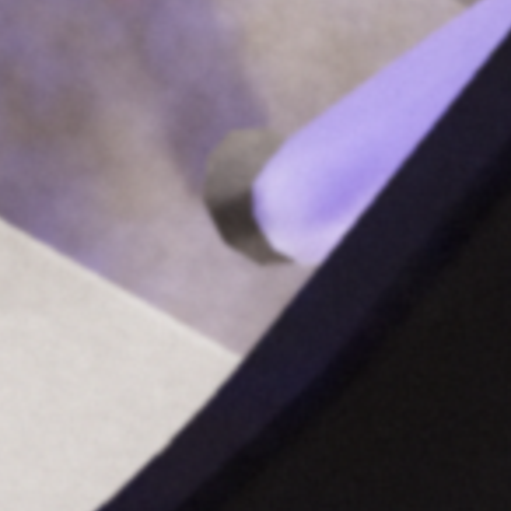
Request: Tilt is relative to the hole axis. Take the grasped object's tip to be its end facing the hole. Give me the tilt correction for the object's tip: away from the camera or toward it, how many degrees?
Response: Away from the camera, 3°

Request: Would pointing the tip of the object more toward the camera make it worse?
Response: Yes

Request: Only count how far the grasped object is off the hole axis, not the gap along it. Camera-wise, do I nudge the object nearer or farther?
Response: farther

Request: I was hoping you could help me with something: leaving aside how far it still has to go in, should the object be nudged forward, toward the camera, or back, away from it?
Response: back

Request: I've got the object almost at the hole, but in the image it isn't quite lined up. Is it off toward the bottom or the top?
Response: bottom

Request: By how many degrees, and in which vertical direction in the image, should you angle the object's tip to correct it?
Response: 3° up

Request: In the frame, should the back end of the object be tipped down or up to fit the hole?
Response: down
